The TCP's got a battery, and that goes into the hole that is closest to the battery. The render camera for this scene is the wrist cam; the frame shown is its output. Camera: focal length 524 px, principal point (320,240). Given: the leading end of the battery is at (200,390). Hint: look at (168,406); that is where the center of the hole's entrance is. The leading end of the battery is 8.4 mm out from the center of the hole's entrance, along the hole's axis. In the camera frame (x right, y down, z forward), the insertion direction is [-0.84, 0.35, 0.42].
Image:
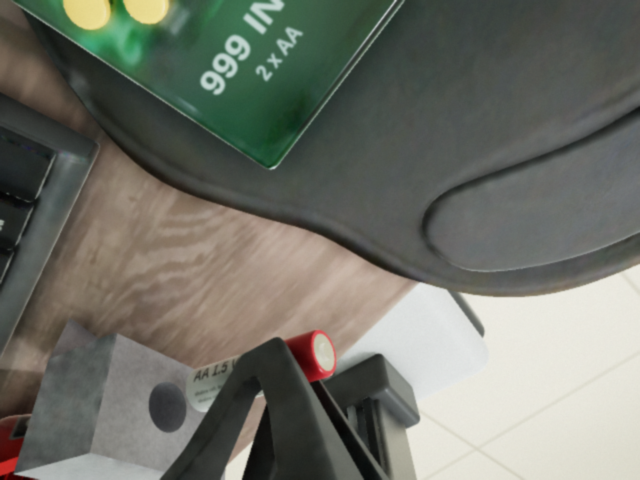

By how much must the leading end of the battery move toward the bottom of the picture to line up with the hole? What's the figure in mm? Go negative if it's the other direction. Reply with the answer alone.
2.0

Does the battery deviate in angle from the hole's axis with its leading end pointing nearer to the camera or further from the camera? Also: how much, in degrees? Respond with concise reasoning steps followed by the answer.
If it were straight, the battery would be seen about 48° from end-on
It's seen about 47° from end-on
Its tail end leans 48 - 47 = 1° nearer to the camera, so its leading end points further from the camera
Answer: 1 degree further

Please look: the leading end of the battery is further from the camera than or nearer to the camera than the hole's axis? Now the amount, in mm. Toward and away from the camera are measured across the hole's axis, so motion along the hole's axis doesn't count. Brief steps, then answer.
Leading end at (200,390), hole at (168,406)
Gap along the axis ≈ 8.4 mm
Pushed straight in, it lands at (181,396)
Its miss has a component of 15.3 px further from the camera
Scale that way ≈ 2.28 px/mm
Offset = 15.3 / 2.28 = 6.7 mm
Answer: 6.7 mm further

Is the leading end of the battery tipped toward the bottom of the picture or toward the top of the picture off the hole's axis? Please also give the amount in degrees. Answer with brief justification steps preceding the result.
Leading end at (200,390)
50 mm back along its center line: (328,350)
If it were straight, that would be at (328,350)
The difference has a component of 0.1 px toward the top of the picture
At about 3.57 px/mm, that's 0.1 / 3.57 = 0.0 mm
Its tail end leans asin(0.0 / 50) = 0° that way
Answer: 0 degrees

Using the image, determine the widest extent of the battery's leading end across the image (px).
44

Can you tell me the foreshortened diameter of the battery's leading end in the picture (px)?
30

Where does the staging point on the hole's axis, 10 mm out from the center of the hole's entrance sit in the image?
(190,399)

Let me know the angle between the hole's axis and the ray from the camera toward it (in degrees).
44

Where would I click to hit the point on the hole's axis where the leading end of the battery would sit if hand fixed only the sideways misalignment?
(187,401)
